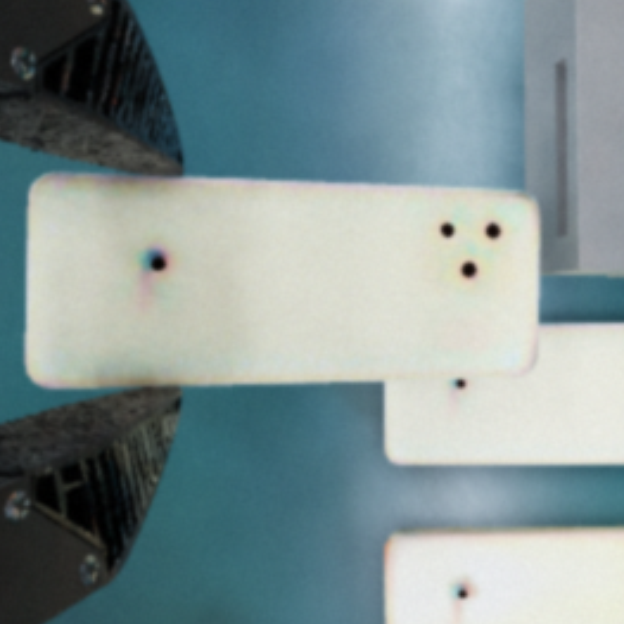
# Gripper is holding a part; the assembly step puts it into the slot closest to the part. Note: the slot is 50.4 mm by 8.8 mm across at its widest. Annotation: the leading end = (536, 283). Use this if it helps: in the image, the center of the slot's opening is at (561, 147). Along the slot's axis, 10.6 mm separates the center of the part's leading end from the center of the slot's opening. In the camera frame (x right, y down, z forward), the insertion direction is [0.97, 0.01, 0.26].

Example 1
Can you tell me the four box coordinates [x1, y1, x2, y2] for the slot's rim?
[555, 55, 568, 237]
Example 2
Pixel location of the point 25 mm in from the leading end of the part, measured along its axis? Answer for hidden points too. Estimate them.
(445, 283)
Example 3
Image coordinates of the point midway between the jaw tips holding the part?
(170, 280)
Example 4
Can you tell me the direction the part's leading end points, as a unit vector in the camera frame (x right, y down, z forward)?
[0.97, 0.02, 0.26]
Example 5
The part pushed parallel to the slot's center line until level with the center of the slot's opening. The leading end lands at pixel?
(573, 283)
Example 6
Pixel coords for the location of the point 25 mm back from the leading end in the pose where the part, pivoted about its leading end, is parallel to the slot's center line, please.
(444, 284)
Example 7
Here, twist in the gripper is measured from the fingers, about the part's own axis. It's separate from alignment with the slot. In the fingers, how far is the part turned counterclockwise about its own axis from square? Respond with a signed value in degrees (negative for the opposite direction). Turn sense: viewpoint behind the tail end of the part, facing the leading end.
-1
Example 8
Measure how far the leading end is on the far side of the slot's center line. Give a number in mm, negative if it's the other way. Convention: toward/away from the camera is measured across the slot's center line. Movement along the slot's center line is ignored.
-12.3
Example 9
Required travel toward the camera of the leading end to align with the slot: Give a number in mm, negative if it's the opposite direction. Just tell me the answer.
-12.3
